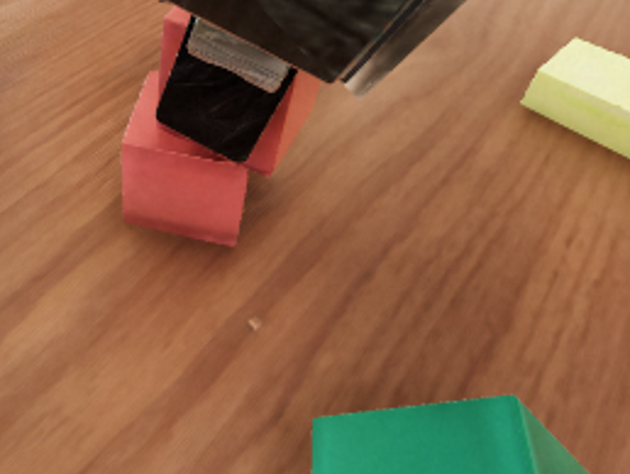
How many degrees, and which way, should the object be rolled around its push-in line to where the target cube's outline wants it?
17.5° counterclockwise.
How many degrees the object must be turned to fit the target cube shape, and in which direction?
17.5° counterclockwise
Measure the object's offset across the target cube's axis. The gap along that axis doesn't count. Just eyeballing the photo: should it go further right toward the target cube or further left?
It should go further left.
